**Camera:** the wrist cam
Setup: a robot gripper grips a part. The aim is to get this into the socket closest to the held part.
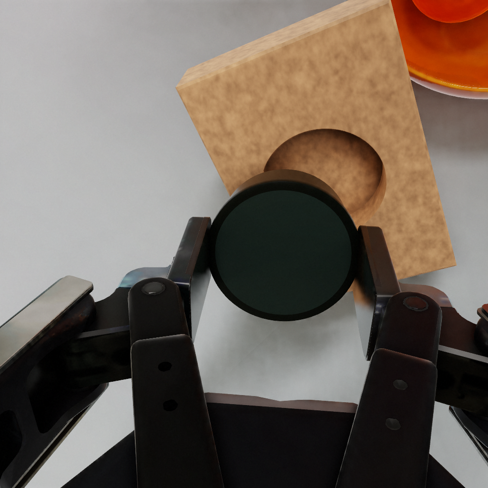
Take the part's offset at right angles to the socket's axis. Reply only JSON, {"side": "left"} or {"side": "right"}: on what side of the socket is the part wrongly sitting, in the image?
{"side": "left"}
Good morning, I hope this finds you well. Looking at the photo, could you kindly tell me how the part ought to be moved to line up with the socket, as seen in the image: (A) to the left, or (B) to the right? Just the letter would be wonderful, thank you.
B
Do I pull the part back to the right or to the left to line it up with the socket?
right
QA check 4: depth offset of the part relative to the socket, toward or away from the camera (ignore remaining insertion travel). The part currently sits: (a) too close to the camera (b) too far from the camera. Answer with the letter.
b
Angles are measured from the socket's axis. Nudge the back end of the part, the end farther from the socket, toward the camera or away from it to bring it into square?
Away from it
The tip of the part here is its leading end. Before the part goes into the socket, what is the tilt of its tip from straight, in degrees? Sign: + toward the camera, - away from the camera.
-13°
